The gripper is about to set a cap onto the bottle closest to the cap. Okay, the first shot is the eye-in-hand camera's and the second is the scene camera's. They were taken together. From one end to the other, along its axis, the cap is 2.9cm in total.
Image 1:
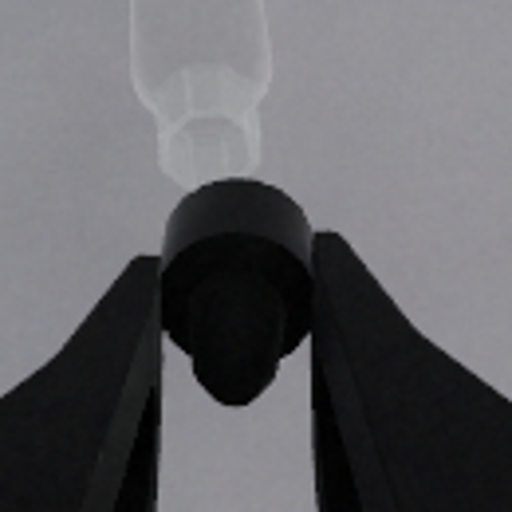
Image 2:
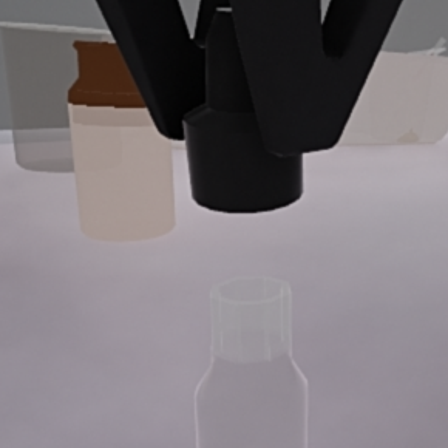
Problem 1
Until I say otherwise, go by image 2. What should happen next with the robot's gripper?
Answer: Swing the cap's back end 3° right and 9° away from the camera, pivoting on its leading end. Move the cap 3 mm toward the camera. Then guide it straight on.
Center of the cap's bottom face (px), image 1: (237, 244)
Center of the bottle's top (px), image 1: (210, 150)
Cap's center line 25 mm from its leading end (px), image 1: (237, 363)
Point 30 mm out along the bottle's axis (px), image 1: (224, 304)
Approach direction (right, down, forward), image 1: [-0.03, -0.52, 0.85]
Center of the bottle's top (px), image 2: (250, 288)
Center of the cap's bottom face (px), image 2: (248, 192)
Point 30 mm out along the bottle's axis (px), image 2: (247, 112)
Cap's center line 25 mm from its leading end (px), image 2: (236, 38)
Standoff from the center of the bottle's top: 16 mm
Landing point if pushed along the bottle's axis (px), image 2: (250, 281)
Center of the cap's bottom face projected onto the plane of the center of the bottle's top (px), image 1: (229, 165)
